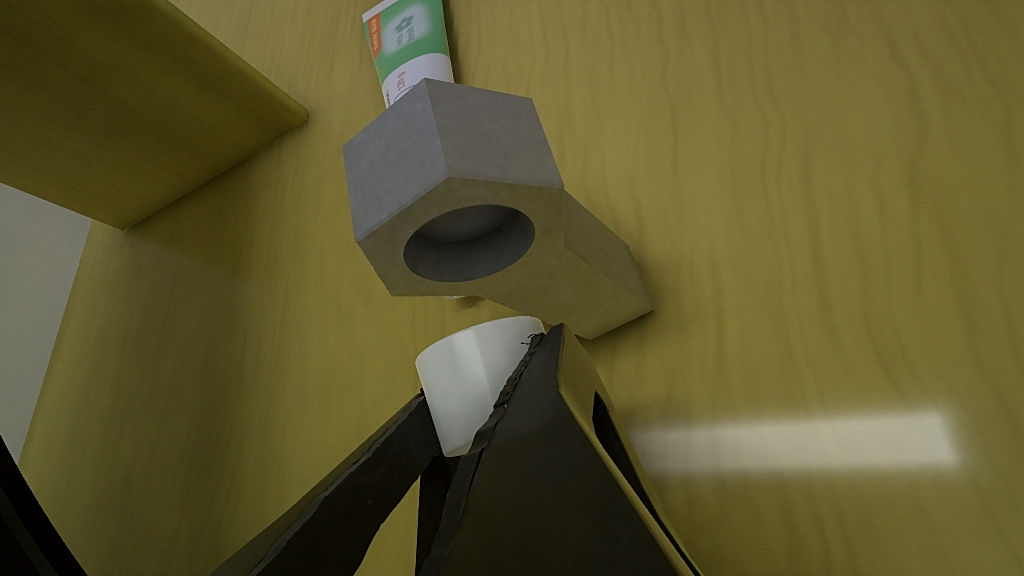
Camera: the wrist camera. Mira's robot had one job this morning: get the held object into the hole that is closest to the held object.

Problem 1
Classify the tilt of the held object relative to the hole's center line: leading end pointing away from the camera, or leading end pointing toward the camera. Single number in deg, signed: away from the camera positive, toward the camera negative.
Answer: -8
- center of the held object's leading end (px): (479, 343)
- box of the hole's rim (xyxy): [403, 204, 534, 282]
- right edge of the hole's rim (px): (535, 231)
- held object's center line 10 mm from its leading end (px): (495, 392)
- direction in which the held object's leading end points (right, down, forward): [-0.32, -0.89, 0.33]
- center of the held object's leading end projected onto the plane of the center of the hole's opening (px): (460, 263)
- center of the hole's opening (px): (470, 247)
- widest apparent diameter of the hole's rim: 135 px
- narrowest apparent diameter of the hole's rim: 73 px
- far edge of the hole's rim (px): (477, 279)
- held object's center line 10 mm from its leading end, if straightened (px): (490, 391)
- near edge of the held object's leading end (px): (474, 324)

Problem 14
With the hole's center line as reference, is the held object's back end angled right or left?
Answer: right

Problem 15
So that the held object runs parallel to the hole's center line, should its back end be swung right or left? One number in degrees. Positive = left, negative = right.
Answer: 4

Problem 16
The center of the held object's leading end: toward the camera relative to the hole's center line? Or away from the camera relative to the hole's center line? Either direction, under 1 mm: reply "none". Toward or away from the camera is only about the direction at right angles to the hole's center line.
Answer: away

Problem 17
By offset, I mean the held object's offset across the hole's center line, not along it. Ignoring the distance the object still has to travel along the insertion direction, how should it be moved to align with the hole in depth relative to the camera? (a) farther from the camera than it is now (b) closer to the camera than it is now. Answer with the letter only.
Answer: b
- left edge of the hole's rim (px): (404, 262)
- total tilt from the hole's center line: 9°
